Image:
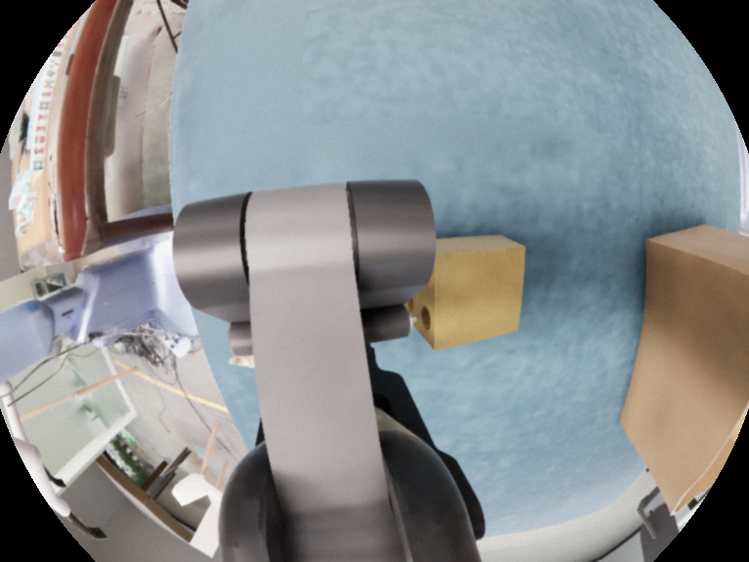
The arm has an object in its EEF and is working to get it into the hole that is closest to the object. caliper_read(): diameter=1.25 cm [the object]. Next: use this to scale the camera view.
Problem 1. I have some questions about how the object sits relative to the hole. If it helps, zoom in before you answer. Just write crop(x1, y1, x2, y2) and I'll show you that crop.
crop(390, 270, 490, 370)
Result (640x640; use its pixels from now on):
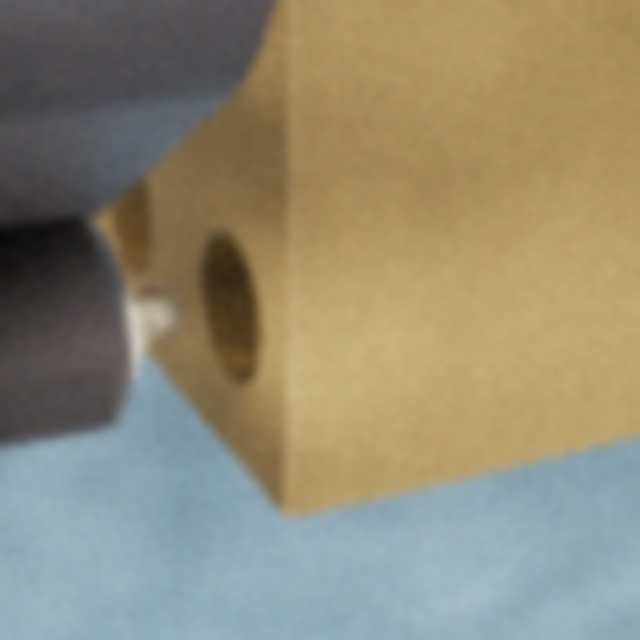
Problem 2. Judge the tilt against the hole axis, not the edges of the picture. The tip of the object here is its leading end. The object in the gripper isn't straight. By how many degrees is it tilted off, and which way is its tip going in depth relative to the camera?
12°, tip away from the camera
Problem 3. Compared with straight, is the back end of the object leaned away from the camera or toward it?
Toward the camera
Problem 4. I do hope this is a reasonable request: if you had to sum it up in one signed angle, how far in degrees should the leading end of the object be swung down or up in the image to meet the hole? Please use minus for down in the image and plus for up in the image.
-5°
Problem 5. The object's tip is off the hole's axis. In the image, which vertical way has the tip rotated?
Up
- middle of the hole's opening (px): (230, 308)
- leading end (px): (166, 308)
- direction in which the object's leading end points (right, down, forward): [0.91, -0.17, 0.39]
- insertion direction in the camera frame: [0.98, -0.12, 0.18]
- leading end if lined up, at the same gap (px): (159, 320)
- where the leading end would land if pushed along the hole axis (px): (238, 296)
